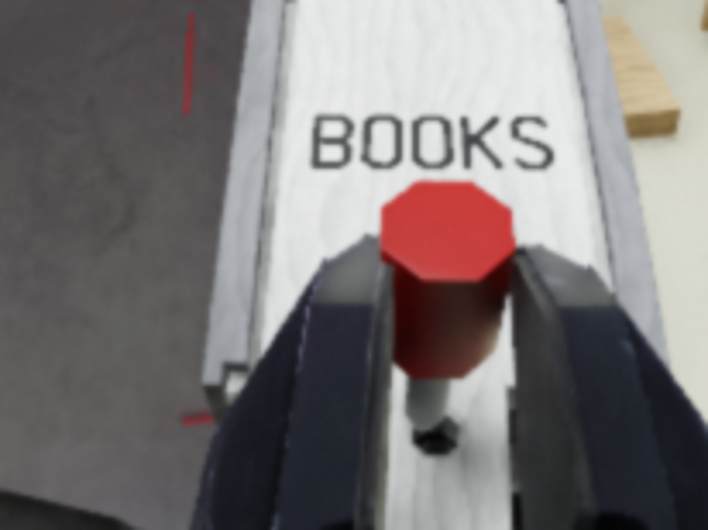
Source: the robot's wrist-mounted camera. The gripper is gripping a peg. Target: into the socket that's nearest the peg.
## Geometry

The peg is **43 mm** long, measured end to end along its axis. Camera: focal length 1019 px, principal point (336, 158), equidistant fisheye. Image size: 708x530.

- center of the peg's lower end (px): (423, 422)
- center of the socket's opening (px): (436, 431)
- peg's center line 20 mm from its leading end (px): (433, 344)
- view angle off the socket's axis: 26 degrees
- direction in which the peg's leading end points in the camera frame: [0.00, 0.71, 0.71]
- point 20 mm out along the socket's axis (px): (443, 367)
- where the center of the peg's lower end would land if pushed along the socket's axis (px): (422, 444)
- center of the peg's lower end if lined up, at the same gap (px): (438, 409)
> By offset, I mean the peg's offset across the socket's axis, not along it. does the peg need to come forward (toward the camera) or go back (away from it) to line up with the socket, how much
back, 2.4 mm
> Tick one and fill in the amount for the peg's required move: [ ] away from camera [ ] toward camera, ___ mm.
Away from camera, 2.4 mm
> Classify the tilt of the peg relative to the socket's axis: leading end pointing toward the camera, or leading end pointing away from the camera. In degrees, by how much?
toward, 4 degrees
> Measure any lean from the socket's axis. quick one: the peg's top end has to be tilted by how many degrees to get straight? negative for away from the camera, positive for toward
+4°
